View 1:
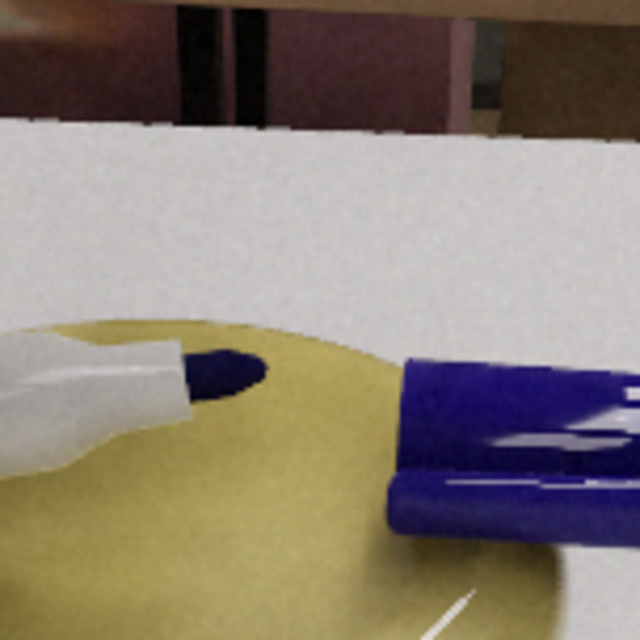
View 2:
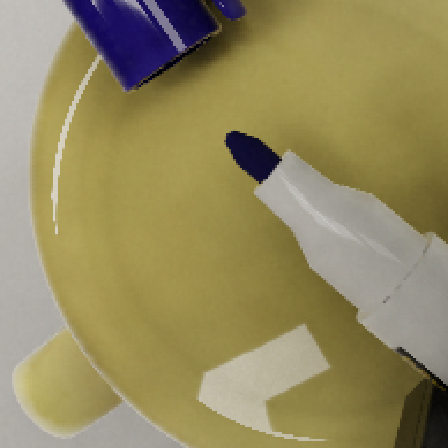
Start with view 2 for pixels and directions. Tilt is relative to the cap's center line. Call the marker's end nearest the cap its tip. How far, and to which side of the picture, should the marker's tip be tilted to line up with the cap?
14.7° to the right
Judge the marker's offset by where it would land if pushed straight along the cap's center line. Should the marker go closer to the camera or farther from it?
Farther
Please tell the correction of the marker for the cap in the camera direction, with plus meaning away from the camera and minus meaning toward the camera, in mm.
+9.6 mm
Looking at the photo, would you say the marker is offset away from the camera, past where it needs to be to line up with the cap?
No
